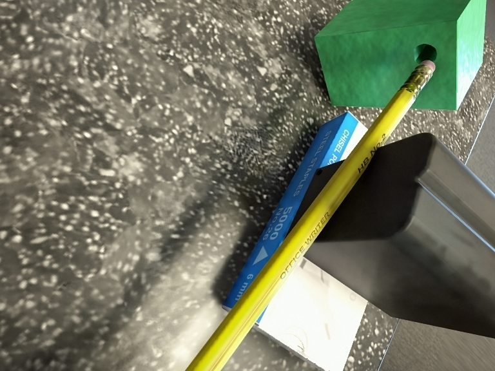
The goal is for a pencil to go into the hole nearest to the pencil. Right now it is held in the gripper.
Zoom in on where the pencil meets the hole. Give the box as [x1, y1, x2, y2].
[390, 30, 490, 130]
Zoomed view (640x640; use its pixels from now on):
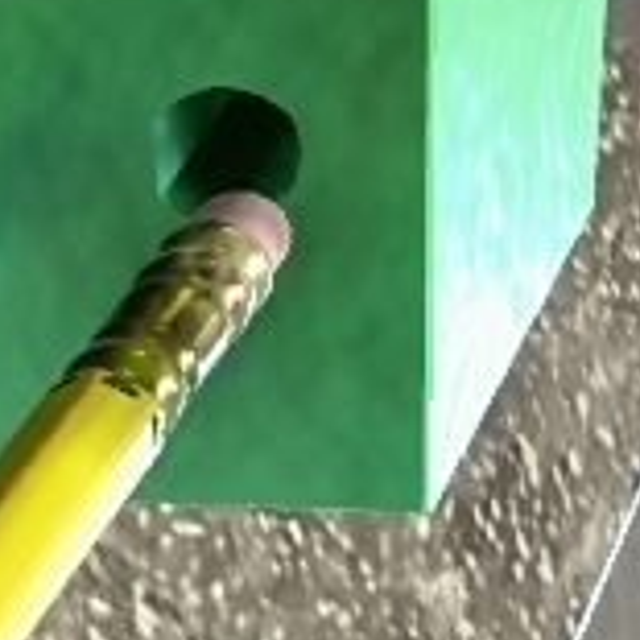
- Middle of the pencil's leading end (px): (244, 228)
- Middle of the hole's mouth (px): (220, 156)

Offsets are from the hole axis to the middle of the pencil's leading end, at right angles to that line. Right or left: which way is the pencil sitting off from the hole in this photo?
right

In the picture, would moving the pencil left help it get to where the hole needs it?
Yes
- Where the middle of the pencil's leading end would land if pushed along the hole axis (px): (271, 186)
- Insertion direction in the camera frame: [0.59, -0.69, 0.43]
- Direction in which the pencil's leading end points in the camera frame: [0.62, -0.71, 0.33]

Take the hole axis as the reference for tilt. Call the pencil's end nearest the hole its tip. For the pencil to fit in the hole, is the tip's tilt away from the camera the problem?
No

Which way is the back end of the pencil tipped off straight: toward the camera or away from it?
The back end is tipped away from the camera.

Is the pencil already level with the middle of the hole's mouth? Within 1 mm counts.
No

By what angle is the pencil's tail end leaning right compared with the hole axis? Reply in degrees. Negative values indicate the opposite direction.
-2
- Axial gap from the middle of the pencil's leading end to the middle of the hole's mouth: 5 mm
